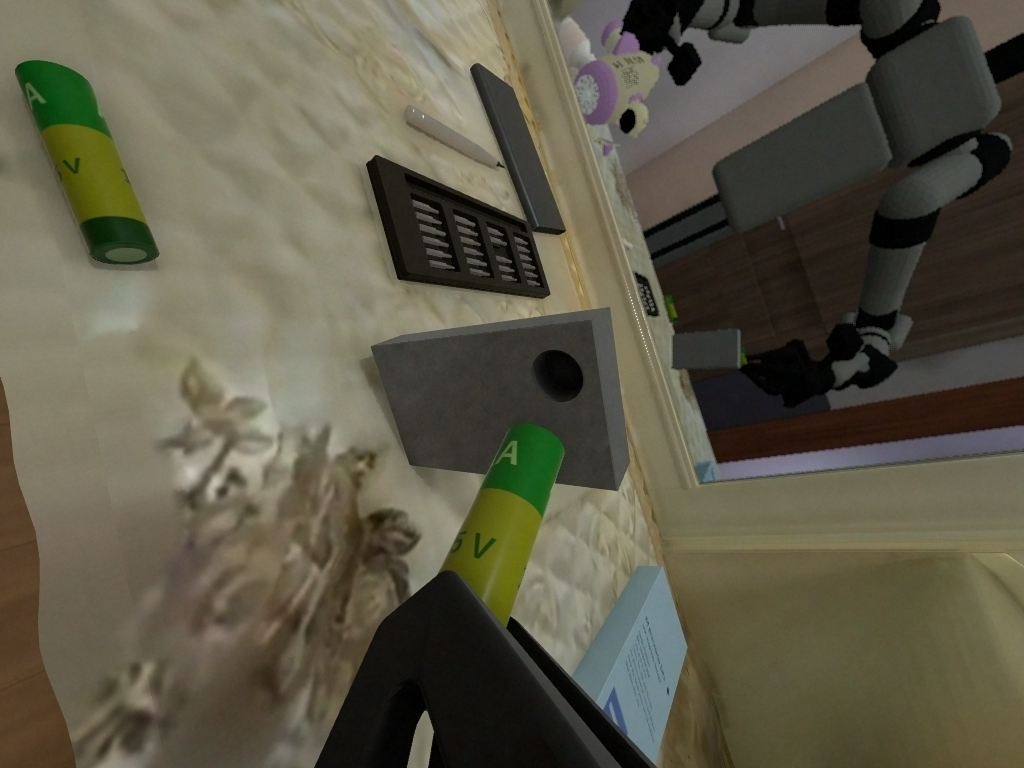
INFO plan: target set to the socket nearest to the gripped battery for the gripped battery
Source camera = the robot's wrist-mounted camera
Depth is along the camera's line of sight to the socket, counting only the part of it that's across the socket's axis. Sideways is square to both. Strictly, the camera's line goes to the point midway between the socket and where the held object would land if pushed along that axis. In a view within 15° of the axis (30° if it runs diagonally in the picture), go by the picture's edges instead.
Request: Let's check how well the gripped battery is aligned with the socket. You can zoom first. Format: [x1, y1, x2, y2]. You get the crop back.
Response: [340, 280, 680, 620]
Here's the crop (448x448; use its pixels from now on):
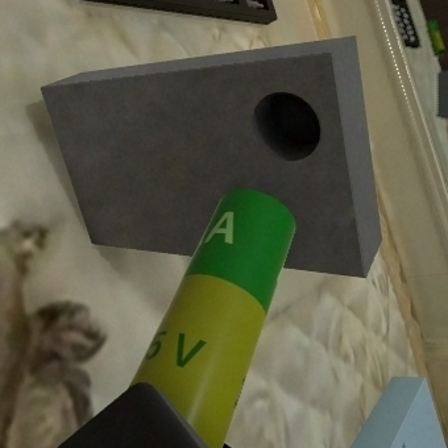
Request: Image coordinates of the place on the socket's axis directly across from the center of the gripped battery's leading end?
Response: (221, 184)
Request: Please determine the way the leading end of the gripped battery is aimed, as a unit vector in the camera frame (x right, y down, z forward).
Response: [0.36, -0.66, 0.67]
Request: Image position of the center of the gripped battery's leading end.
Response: (259, 210)
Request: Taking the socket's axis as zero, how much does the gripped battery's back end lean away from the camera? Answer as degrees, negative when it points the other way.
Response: 12.0
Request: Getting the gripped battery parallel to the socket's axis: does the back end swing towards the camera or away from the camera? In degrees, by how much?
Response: towards, 12.0°
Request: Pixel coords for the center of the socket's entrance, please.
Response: (285, 127)
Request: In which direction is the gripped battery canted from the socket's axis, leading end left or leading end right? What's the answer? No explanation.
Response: left
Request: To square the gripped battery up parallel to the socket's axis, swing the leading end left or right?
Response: right
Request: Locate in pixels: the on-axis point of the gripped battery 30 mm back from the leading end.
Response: (190, 378)
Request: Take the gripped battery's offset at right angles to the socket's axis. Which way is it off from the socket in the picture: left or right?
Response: Right
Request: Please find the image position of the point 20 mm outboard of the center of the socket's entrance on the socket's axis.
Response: (246, 162)
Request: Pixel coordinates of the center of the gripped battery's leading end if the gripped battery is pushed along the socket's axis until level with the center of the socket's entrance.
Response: (315, 147)
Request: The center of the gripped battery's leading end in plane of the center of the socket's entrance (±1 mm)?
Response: no
